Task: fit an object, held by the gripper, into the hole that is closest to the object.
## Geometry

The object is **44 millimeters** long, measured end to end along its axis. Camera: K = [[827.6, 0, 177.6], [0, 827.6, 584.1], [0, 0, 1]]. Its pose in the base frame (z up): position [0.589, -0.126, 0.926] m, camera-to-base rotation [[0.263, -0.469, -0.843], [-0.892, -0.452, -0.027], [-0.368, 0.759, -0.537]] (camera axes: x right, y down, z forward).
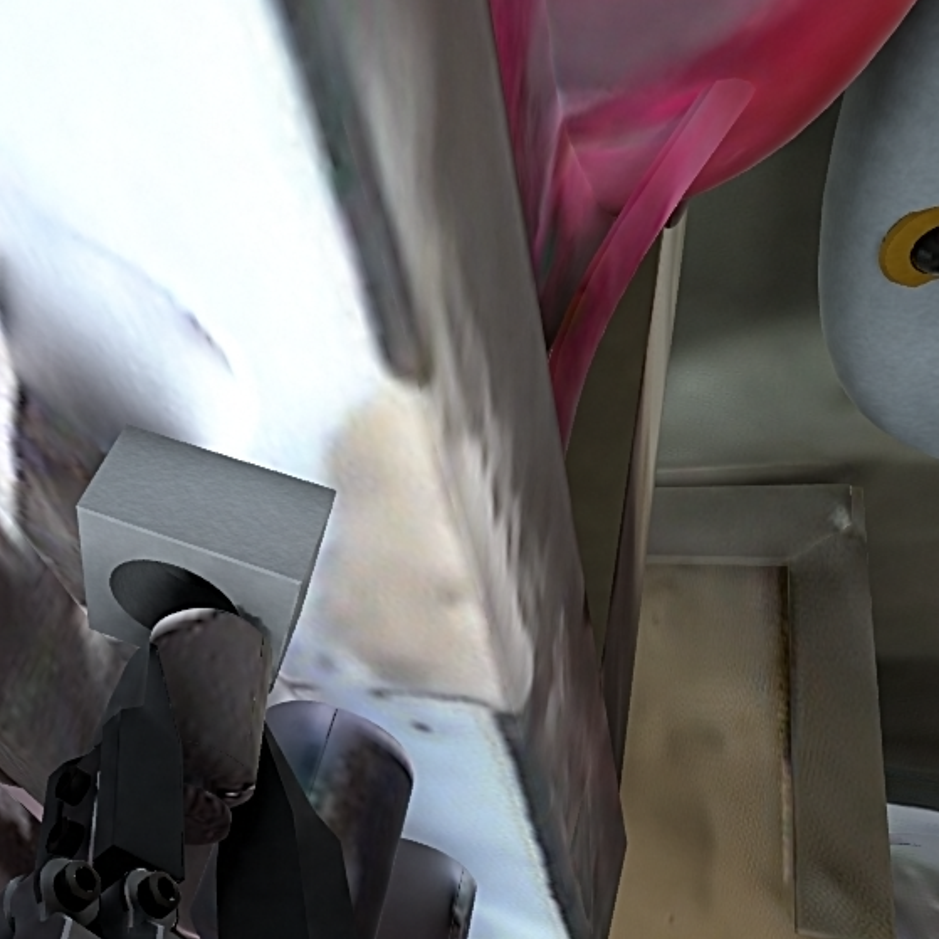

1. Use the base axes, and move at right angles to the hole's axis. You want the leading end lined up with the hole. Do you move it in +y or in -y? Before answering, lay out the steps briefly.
Move right ≈ -10.9 mm, along [0.07, -1.00, 0.00]
Move away from the camera ≈ 1.2 mm, along [-1.00, -0.07, 0.00]
y: -10.9 × -1.0 + 1.2 × -0.07 = 10.8 mm
Answer: +y

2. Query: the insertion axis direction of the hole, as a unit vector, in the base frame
[0.00, 0.00, -1.00]

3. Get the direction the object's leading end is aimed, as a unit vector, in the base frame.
[-0.17, 0.14, -0.98]

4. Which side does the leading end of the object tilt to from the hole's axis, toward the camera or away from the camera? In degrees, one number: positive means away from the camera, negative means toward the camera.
9

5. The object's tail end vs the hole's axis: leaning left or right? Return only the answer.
Right

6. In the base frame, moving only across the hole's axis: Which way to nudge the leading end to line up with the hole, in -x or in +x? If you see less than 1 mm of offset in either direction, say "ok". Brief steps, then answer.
Move right ≈ -10.9 mm, along [0.07, -1.00, 0.00]
Move away from the camera ≈ 1.2 mm, along [-1.00, -0.07, 0.00]
x: -10.9 × 0.07 + 1.2 × -1.0 = -2.0 mm
Answer: -x
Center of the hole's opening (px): (174, 605)
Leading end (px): (213, 640)
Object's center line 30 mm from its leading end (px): (186, 761)
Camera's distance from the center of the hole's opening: 18.2 cm
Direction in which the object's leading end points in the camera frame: [0.19, -0.72, 0.66]
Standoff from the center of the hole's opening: 4.7 mm
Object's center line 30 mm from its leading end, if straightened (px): (160, 762)
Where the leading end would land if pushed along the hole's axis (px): (220, 623)
